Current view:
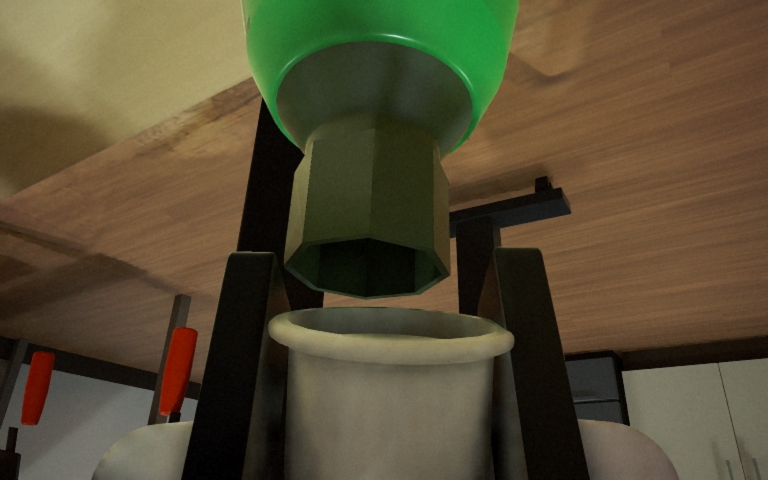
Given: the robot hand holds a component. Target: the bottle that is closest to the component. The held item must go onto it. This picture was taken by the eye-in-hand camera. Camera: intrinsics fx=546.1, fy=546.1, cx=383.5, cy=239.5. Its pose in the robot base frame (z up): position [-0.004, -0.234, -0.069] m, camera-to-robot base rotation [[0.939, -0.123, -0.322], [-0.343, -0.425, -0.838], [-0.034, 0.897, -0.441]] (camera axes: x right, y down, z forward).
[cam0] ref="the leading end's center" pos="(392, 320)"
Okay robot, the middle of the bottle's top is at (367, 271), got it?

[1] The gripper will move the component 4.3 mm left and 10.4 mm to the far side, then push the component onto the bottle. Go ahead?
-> No. Swing the component's back end 26° to the near side, pivoting on its leading end. Then make that move, and slide it straight on.

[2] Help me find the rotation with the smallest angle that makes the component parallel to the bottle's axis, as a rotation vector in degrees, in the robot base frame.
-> [-24, 10, 0]

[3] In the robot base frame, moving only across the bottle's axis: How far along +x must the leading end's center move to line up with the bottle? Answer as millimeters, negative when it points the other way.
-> -7.8

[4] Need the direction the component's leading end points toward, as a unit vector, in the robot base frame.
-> [0.16, 0.40, -0.90]
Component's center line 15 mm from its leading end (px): (387, 421)
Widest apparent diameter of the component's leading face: 248 px
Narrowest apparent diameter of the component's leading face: 36 px
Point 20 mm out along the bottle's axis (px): (361, 386)
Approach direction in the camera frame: [0.03, -0.90, 0.44]
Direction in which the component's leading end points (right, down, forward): [0.04, -1.00, 0.01]
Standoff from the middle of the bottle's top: 12.2 mm
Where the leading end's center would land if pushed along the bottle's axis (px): (394, 246)
